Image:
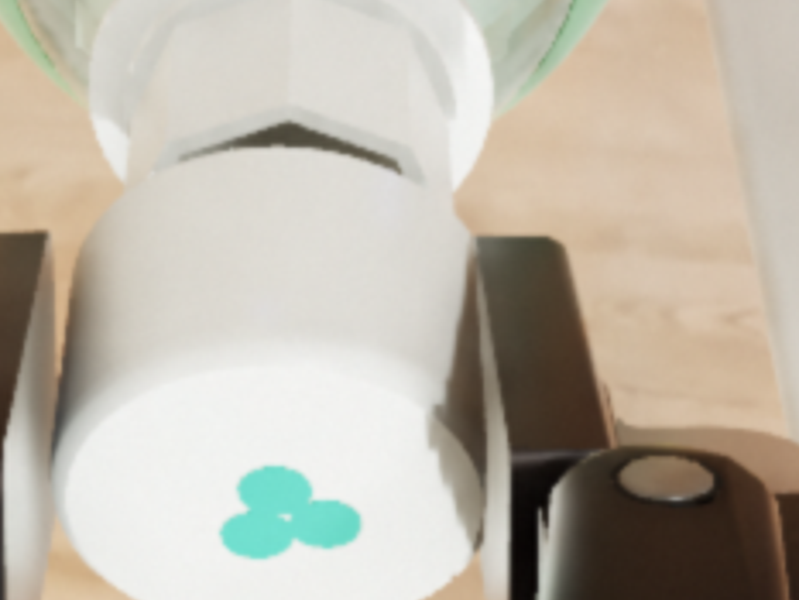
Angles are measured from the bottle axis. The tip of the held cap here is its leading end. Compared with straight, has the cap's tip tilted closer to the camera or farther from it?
Closer to the camera.
